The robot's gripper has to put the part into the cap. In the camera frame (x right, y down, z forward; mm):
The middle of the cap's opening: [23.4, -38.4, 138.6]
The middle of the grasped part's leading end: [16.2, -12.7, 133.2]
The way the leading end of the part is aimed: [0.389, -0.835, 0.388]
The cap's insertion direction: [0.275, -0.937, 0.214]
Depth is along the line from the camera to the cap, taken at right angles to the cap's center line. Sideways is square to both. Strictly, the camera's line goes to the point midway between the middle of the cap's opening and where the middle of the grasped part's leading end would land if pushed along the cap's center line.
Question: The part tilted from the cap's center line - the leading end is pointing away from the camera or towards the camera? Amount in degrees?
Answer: 11° away
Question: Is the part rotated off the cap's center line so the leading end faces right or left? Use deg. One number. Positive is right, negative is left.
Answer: 7
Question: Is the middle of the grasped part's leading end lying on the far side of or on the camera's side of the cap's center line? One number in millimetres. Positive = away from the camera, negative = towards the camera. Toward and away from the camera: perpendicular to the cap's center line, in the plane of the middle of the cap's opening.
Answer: 0.4
